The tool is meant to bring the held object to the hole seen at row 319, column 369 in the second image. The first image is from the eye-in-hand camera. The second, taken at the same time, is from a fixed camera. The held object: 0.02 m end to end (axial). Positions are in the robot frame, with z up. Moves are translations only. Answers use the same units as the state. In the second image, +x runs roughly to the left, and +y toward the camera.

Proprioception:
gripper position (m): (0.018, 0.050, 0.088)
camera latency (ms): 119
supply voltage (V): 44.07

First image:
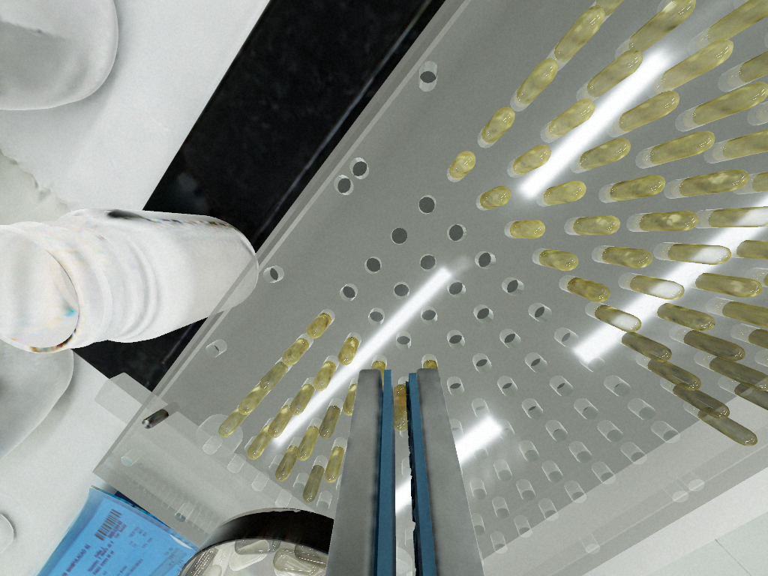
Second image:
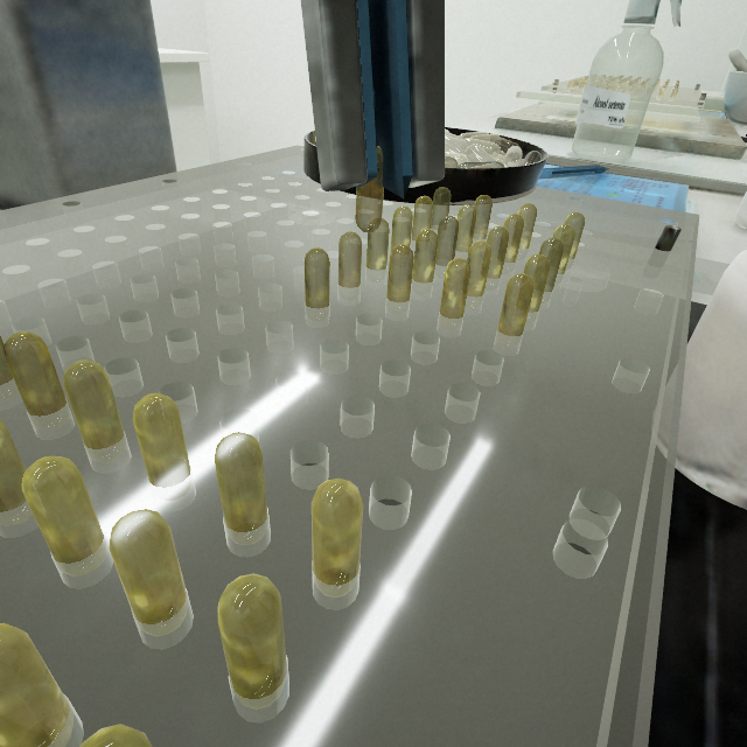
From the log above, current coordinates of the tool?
(0.018, 0.050, 0.088)
